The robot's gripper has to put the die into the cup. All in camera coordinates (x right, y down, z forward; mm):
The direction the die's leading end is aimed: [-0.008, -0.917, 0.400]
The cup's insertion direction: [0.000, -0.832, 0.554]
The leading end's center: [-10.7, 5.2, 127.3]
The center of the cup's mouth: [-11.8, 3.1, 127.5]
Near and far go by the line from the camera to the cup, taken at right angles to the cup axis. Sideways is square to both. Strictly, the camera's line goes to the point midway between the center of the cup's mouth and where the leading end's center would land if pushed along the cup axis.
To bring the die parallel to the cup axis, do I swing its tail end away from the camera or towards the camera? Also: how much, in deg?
towards, 10°

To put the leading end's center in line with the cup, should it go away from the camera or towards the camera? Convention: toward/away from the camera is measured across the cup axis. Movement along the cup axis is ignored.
towards

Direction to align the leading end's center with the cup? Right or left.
left

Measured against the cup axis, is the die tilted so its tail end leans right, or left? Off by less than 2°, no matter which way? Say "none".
none
